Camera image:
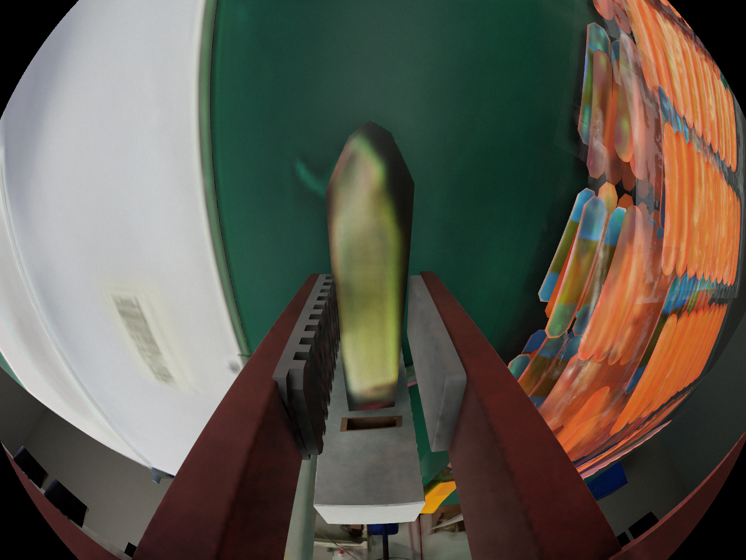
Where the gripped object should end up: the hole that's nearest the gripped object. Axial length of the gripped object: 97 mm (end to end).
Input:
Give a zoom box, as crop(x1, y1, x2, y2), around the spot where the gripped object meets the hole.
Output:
crop(230, 230, 460, 460)
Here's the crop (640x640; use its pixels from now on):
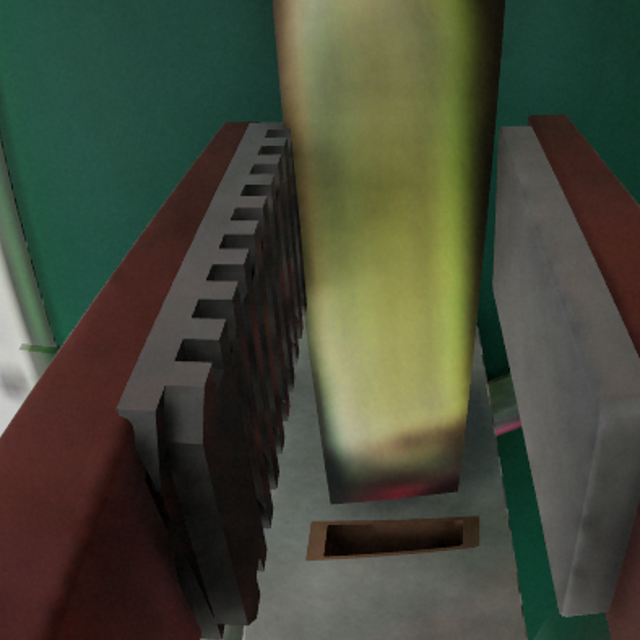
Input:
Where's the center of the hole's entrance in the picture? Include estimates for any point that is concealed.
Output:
x=394, y=539
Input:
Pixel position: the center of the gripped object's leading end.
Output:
x=395, y=490
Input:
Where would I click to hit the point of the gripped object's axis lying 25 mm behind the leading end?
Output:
x=392, y=373
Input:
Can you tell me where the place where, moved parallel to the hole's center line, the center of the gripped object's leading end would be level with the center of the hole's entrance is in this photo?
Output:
x=395, y=508
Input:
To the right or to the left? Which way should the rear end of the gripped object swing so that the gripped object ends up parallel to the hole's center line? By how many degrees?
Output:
Right, 0.1°
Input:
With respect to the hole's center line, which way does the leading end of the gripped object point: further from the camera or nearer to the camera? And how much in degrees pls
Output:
Further, 0.9°
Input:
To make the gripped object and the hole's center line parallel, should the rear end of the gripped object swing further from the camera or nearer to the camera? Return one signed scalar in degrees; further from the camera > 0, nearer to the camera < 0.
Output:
0.9
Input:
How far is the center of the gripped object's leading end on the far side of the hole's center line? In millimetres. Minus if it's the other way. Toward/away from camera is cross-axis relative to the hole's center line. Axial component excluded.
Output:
5.3
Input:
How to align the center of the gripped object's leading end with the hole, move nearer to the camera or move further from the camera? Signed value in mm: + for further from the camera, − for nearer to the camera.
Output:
-5.3
